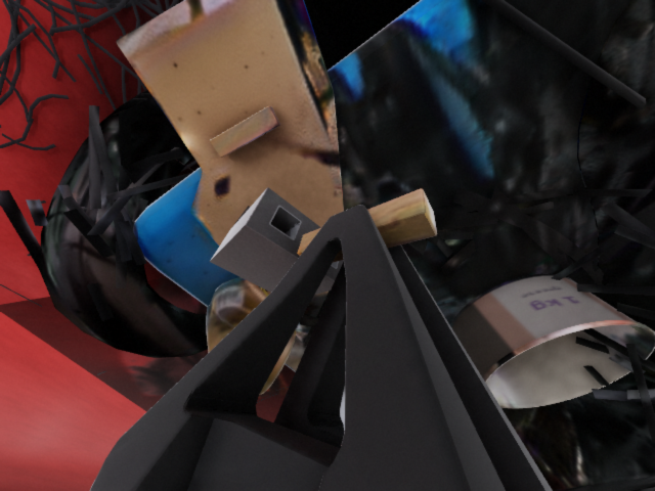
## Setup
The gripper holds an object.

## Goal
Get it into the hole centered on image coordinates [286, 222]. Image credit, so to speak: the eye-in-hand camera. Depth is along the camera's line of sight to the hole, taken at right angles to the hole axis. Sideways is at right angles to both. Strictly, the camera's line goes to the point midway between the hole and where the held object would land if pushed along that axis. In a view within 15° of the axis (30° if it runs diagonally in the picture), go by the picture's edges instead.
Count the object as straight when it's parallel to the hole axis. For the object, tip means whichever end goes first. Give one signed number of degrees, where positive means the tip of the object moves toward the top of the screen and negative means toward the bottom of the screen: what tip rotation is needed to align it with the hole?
-8
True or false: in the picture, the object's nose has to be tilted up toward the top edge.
False
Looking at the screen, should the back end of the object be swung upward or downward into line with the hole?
upward
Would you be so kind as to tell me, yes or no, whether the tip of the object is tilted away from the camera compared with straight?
No
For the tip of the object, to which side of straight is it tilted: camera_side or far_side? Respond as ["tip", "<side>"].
["tip", "camera_side"]
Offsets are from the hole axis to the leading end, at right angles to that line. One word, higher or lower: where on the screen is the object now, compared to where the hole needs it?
lower
